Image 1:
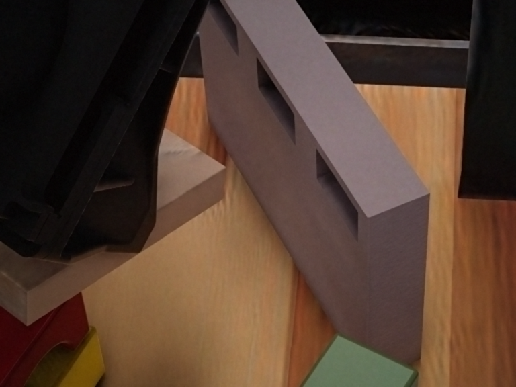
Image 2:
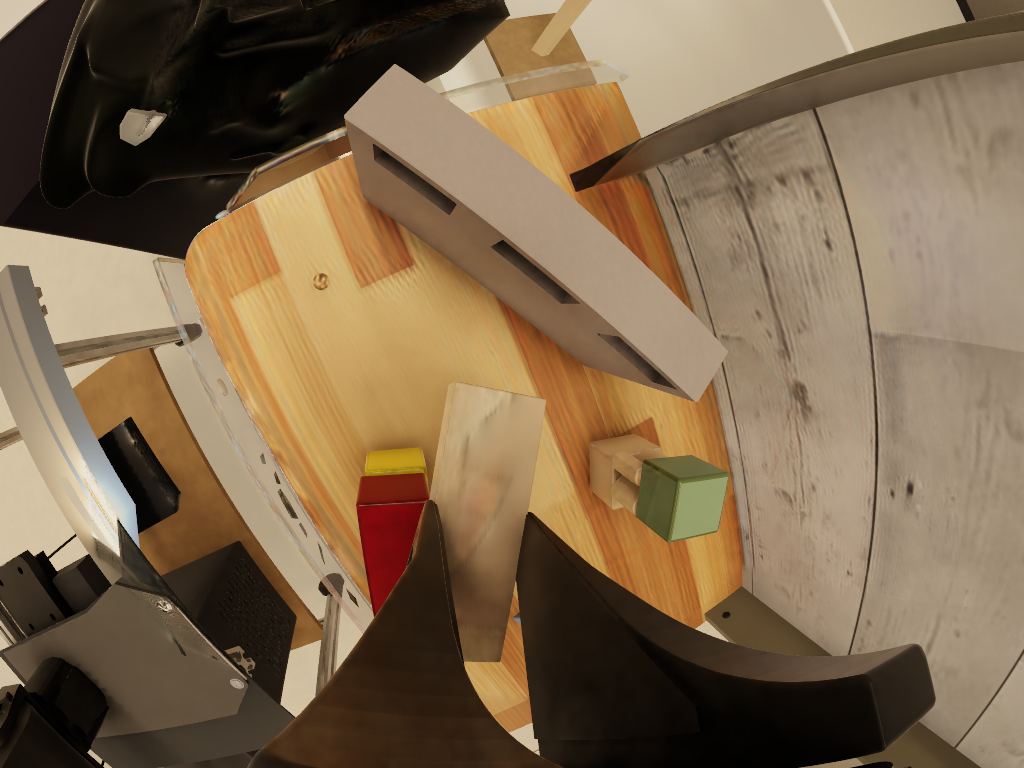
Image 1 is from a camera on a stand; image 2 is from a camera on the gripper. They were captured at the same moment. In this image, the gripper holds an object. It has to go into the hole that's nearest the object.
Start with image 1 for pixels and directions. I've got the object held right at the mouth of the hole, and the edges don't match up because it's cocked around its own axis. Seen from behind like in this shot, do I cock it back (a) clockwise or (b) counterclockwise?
a

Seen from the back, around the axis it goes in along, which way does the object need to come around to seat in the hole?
Clockwise

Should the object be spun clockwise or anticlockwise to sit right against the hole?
clockwise

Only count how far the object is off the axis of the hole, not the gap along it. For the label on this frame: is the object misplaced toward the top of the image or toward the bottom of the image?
Bottom

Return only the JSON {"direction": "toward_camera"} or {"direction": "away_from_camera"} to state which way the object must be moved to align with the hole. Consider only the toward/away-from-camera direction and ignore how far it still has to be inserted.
{"direction": "away_from_camera"}

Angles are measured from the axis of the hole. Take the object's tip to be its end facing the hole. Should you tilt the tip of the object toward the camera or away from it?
toward

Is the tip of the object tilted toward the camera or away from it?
away

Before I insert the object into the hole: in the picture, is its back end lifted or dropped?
Dropped

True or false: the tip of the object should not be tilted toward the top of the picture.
True

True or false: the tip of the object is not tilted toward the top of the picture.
False
